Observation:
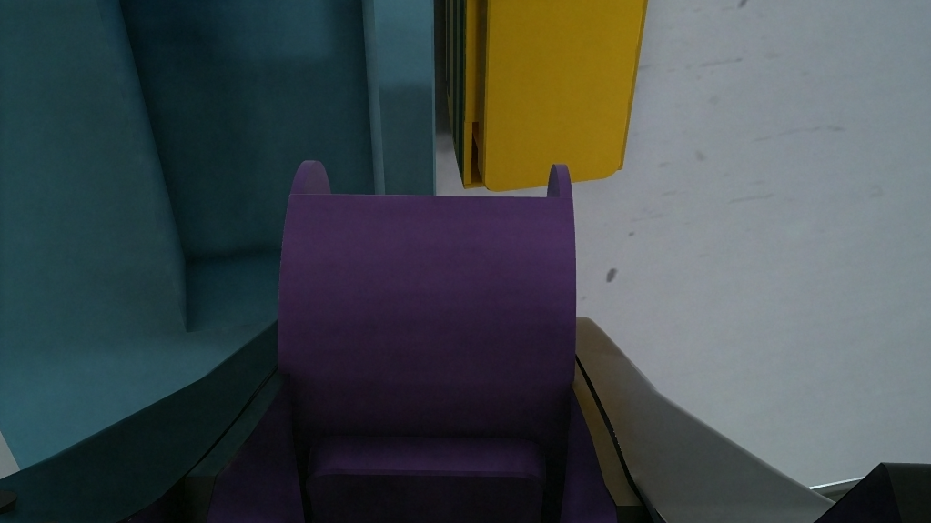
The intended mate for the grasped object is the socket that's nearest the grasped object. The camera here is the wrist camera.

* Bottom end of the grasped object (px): [440, 278]
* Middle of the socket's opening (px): [266, 172]
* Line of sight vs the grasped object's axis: 45 degrees
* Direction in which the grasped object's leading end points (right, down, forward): [0.02, -0.70, 0.72]
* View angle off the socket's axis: 40 degrees
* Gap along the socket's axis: 22 mm
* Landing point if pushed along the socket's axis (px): [415, 180]
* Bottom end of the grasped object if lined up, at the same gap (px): [277, 274]
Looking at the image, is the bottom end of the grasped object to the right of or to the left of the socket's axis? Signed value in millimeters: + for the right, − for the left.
+23
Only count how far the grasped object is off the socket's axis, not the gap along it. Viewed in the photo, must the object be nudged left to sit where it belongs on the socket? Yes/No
Yes
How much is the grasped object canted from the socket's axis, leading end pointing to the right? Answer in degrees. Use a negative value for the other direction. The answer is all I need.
+12
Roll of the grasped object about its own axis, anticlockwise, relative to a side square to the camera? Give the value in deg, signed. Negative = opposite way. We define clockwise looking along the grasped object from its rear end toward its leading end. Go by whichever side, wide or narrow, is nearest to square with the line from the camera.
+3
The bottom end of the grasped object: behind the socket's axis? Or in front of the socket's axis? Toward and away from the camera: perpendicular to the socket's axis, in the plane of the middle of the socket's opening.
Behind
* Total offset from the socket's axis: 24 mm
